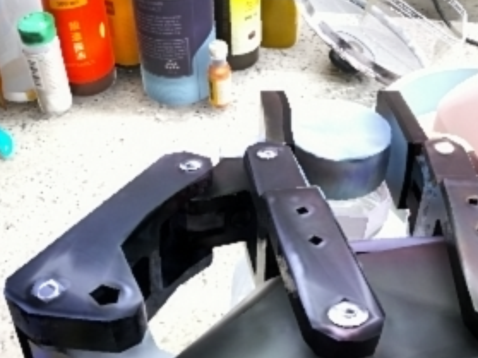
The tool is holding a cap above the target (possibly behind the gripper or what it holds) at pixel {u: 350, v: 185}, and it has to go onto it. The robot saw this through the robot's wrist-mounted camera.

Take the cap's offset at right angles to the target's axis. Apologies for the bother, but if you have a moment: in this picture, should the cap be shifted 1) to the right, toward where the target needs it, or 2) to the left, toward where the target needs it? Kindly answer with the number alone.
1
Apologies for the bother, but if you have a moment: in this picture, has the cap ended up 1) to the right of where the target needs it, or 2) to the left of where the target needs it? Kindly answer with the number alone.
2
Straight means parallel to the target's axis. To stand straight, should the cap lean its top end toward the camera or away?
toward
